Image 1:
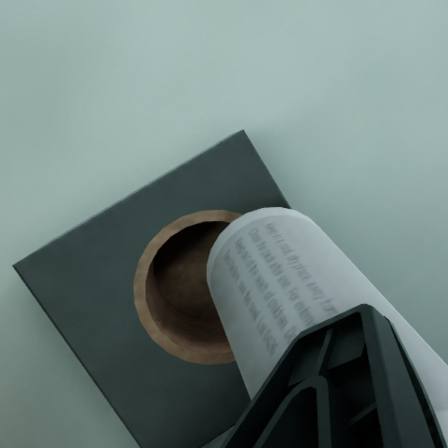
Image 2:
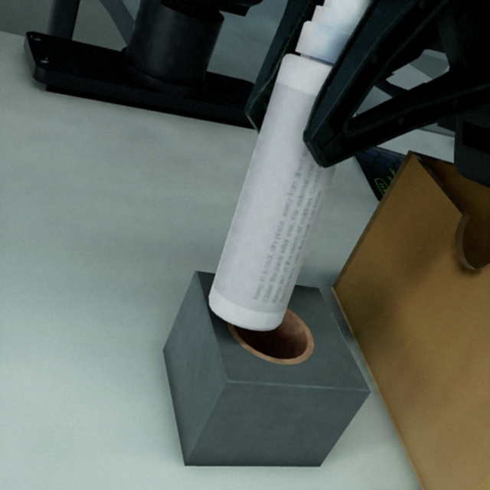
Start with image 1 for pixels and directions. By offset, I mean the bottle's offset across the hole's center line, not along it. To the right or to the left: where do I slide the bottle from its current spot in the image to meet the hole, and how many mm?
To the left, 11.2 mm

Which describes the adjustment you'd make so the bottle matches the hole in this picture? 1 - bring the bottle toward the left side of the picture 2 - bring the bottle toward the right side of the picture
1

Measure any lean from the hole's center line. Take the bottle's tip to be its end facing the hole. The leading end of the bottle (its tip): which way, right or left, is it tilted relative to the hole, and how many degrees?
Left, 7°

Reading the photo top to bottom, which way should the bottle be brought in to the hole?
Toward the bottom

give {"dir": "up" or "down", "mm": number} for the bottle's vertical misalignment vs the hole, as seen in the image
{"dir": "up", "mm": 5.9}

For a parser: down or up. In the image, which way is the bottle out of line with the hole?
up

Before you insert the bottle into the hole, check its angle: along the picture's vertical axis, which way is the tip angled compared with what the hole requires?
Up

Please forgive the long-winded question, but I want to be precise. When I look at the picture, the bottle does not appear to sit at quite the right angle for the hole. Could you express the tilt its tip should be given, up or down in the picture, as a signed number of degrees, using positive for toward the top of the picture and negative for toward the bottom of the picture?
-13°

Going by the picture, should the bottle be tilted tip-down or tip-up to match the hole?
tip-down
